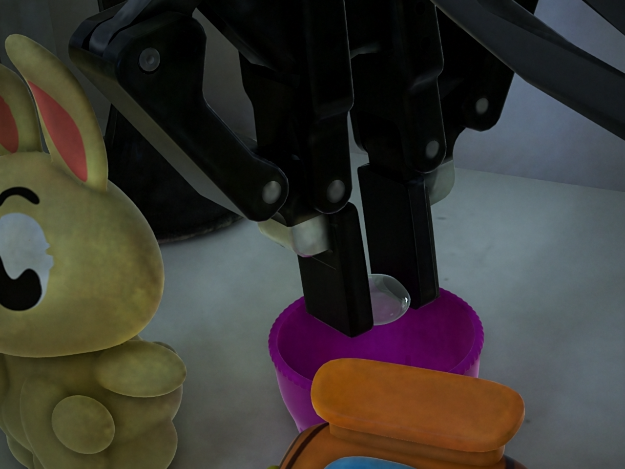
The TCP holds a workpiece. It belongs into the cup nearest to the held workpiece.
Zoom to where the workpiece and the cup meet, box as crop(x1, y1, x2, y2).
crop(240, 139, 570, 469)
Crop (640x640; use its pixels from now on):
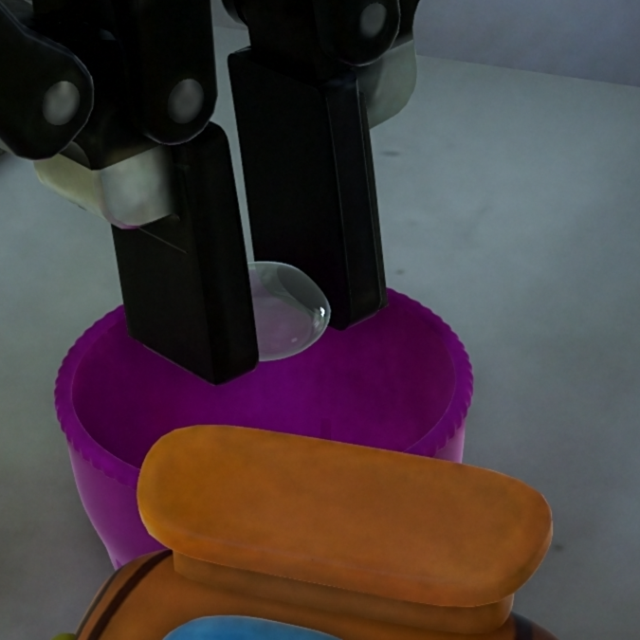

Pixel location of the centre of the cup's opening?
(262, 374)

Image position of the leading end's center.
(261, 326)

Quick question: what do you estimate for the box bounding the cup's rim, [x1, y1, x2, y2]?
[71, 274, 455, 487]

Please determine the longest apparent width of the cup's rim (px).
385 px

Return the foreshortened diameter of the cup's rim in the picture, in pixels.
212 px

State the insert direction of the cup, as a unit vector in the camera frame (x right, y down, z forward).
[0.07, 0.87, 0.49]

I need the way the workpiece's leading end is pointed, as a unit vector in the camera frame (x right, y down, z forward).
[0.04, 0.83, 0.56]

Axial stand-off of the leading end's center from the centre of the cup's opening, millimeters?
8.2 mm

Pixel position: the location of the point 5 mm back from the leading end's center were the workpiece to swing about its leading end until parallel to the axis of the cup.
(259, 296)

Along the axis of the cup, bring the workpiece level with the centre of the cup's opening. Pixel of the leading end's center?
(263, 375)

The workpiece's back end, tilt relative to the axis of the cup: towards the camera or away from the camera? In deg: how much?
Towards, 4.5°

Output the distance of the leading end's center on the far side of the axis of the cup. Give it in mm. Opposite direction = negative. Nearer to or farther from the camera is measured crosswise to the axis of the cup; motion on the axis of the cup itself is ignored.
-0.3
